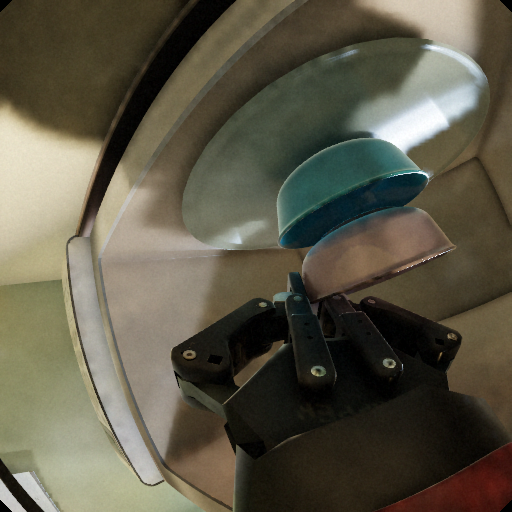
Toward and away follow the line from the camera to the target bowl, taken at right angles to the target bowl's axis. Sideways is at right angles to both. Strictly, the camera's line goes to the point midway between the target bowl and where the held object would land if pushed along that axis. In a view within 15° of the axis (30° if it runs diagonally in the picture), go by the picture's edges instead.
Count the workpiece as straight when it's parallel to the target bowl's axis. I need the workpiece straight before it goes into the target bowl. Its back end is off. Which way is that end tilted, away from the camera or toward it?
Toward the camera.
